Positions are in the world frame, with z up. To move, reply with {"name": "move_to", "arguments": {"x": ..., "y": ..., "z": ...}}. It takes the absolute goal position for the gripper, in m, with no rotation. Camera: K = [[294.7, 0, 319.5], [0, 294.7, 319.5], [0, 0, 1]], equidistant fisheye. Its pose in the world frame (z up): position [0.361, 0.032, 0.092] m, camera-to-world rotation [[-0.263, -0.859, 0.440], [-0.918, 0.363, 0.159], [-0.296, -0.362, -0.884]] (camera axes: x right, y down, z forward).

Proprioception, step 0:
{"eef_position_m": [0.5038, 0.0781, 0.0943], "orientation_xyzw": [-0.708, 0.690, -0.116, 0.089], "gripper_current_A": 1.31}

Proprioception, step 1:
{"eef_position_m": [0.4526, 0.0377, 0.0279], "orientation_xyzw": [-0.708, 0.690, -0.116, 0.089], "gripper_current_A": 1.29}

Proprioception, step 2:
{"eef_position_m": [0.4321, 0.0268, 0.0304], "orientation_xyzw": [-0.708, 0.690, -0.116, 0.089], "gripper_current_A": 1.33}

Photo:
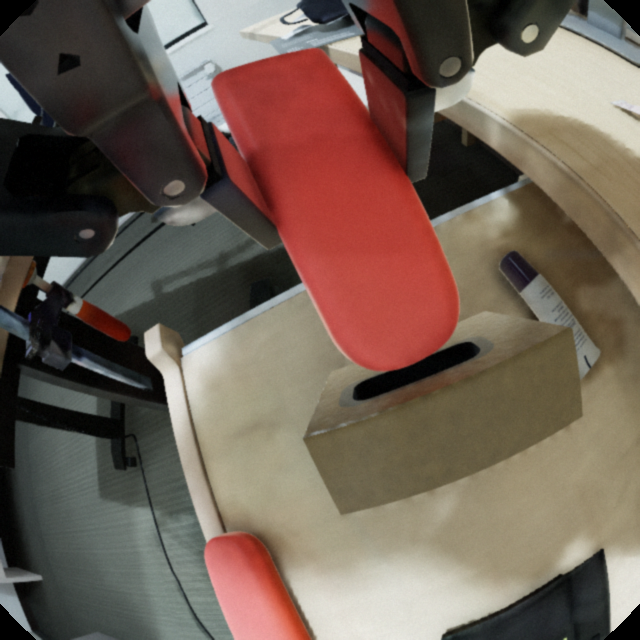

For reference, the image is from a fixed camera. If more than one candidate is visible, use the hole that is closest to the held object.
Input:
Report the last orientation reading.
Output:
[-0.708, 0.690, -0.116, 0.089]

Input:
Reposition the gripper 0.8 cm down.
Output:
{"name": "move_to", "arguments": {"x": 0.4321, "y": 0.0268, "z": 0.0224}}

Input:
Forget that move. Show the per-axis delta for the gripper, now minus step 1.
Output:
[-0.0205, -0.0109, 0.0025]

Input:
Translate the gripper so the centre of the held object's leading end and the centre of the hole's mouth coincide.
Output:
{"name": "move_to", "arguments": {"x": 0.4299, "y": 0.0271, "z": 0.0251}}
